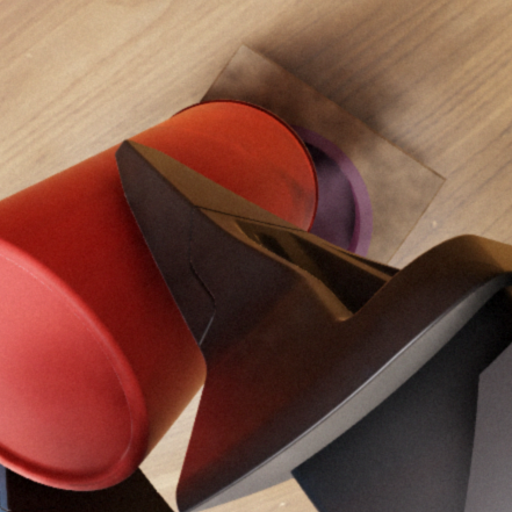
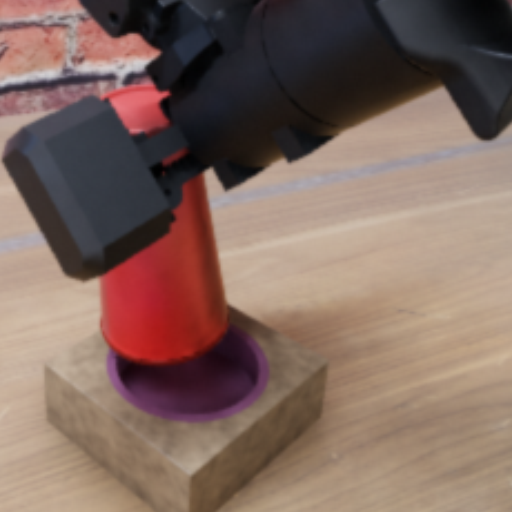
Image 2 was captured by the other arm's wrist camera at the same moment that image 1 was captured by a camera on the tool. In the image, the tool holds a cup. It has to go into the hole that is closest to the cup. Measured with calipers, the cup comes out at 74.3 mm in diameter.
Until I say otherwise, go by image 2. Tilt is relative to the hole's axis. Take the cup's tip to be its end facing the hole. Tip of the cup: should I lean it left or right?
Left.

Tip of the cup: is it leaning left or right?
Right.

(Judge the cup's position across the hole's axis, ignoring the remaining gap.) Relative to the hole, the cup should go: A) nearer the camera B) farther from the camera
A

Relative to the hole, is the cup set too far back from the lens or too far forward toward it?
Too far back from the lens, 18.9 mm.

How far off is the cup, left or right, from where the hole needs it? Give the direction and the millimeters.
13.7 mm left

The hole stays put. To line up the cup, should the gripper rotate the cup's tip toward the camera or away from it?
Rotate the tip 6° toward the camera.

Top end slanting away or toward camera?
toward
